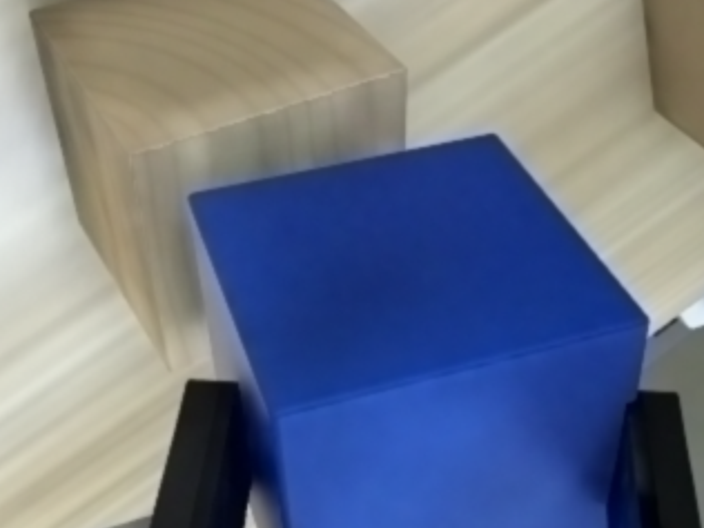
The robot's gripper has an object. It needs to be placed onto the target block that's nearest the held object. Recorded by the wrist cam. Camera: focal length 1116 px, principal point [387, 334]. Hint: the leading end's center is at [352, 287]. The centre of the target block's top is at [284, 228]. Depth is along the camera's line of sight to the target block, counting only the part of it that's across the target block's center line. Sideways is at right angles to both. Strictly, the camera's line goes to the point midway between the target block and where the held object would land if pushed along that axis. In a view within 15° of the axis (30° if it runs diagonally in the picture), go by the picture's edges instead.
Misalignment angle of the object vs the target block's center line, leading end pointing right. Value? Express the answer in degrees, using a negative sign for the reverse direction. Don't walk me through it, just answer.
8
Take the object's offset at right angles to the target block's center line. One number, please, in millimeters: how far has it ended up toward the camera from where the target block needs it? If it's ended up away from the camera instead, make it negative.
-1.8 mm
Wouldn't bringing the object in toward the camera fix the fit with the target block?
Yes
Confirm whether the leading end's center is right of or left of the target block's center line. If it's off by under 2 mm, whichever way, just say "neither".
right
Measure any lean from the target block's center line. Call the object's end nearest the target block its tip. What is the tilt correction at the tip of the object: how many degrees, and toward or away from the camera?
10° toward the camera
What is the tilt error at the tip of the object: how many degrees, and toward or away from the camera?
10° away from the camera
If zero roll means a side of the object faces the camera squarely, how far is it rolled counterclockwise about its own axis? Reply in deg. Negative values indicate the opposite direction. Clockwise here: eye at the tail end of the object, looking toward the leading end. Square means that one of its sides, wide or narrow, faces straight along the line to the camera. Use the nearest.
-19
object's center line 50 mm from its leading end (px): [462, 496]
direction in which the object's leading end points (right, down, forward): [-0.33, -0.61, 0.72]
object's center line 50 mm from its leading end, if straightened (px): [521, 494]
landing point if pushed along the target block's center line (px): [301, 224]
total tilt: 12°
